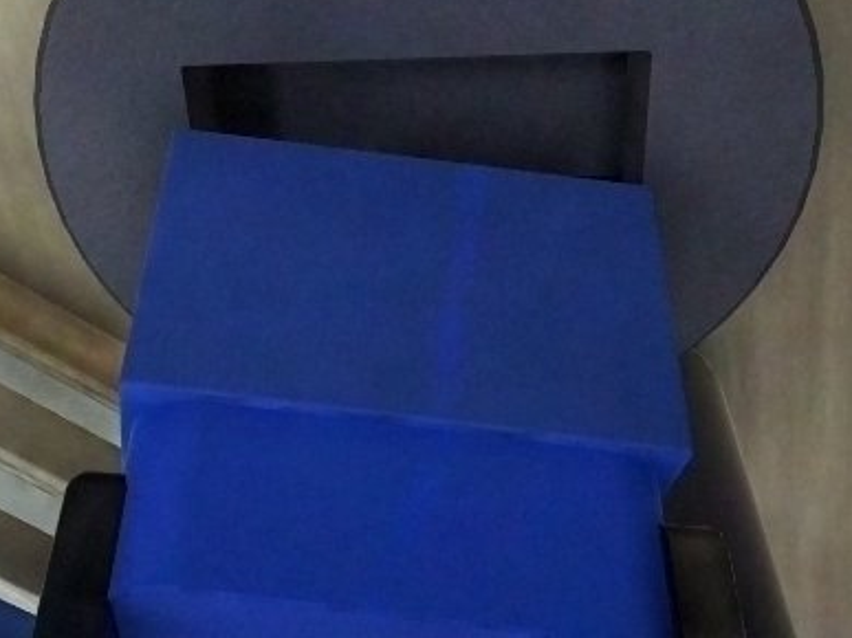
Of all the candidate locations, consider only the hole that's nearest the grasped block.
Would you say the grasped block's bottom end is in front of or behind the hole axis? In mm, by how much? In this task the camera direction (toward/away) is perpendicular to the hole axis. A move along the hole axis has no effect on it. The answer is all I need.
Behind, 5.8 mm
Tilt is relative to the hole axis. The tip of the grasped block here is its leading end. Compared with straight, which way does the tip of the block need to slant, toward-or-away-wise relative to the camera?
Away from the camera
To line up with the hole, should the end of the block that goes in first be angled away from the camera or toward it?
away
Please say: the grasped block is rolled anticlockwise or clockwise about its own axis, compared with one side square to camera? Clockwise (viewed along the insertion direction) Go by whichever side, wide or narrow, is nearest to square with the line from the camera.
Clockwise
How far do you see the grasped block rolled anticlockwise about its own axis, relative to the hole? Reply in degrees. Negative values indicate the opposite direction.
-11
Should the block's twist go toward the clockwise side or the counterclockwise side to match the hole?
counterclockwise
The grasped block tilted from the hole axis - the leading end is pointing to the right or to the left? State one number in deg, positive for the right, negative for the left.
0
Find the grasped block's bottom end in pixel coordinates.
(395, 230)
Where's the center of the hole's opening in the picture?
(414, 157)
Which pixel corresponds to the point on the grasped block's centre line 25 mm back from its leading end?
(389, 388)
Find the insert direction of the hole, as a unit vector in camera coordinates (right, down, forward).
[0.09, -0.51, 0.85]
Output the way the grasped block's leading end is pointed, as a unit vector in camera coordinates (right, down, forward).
[0.08, -0.71, 0.70]
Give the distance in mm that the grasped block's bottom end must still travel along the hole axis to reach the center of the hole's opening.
9.7 mm
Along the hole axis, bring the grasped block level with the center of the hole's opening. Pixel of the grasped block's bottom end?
(396, 190)
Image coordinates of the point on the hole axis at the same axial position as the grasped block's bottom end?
(414, 196)
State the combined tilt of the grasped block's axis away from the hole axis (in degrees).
15 degrees
